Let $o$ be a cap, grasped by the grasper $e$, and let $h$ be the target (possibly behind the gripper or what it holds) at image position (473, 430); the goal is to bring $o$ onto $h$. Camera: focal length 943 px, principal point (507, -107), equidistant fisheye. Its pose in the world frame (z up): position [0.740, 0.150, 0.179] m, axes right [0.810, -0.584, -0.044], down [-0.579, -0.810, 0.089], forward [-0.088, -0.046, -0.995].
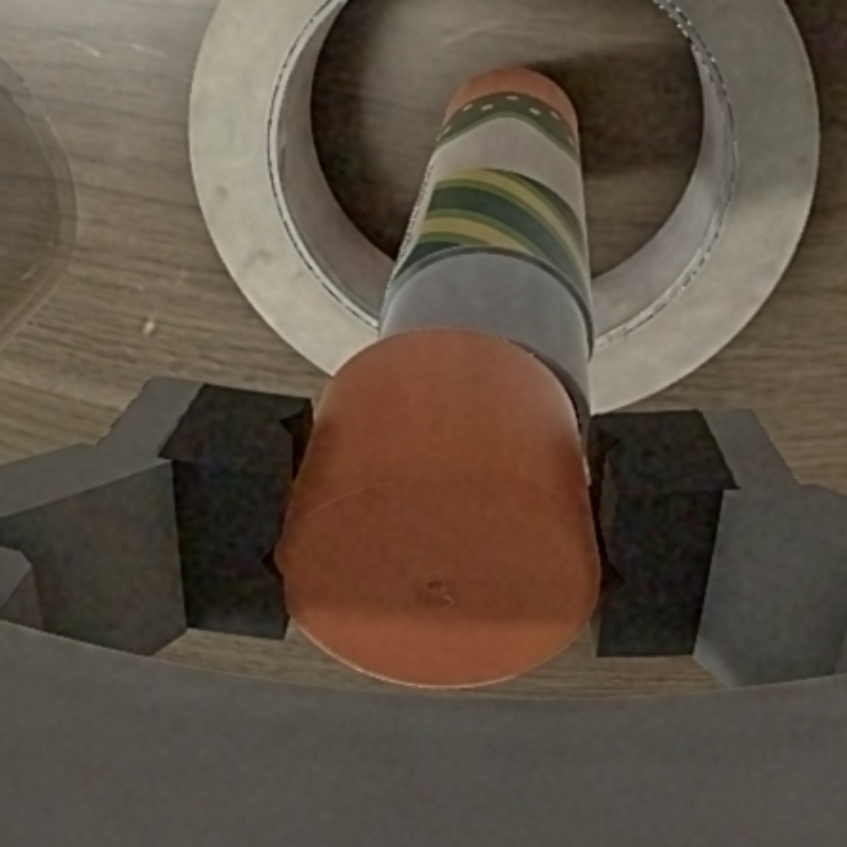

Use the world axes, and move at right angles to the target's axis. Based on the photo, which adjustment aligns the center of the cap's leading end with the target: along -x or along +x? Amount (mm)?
1.7 mm +x

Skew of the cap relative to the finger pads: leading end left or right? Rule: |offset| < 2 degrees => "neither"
neither

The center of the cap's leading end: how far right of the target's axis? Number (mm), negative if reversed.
-2.7

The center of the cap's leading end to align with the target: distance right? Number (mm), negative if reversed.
2.7

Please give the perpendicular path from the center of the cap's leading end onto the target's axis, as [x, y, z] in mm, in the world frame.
[1.7, -2.1, 0.0]

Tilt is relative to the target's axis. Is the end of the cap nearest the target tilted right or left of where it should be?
left

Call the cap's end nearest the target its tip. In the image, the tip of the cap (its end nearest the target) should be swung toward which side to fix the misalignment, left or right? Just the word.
right

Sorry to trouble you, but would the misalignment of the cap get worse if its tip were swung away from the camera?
Yes

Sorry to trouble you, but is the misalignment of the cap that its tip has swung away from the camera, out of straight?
Yes

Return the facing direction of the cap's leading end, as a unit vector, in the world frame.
[-0.11, -0.03, -0.99]

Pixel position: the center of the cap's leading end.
(446, 438)

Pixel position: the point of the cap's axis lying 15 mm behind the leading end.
(440, 525)

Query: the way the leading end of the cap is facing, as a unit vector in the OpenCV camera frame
[-0.02, 0.00, 1.00]

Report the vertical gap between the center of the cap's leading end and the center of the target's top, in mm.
2.5

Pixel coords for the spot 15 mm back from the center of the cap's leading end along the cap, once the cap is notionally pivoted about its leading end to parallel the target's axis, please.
(429, 535)

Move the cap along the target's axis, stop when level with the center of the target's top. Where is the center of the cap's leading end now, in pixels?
(448, 424)
